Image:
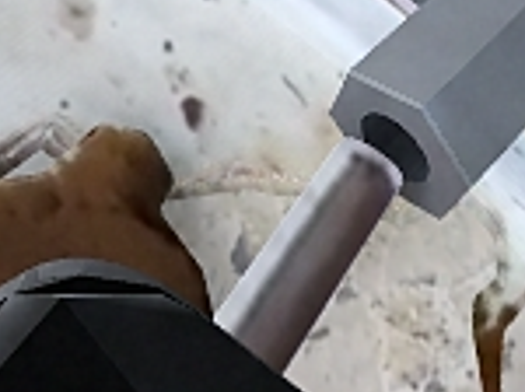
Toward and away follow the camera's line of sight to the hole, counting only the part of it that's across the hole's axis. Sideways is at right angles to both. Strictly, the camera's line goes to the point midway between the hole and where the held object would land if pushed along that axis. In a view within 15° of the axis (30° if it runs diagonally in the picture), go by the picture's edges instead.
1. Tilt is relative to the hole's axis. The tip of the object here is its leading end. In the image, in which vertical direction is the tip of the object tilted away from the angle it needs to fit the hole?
Up
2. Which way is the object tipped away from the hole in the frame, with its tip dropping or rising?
rising
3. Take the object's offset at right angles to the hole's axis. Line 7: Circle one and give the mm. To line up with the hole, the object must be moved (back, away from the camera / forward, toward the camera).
Forward, toward the camera, 3 mm
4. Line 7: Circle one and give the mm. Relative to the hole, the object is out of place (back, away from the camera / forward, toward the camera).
Back, away from the camera, 3 mm
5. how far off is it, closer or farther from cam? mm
farther, 3 mm
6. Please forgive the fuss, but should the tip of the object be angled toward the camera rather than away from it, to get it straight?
No
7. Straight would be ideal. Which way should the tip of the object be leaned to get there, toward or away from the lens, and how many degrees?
Away from the lens, 12°
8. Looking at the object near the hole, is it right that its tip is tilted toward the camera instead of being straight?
Yes
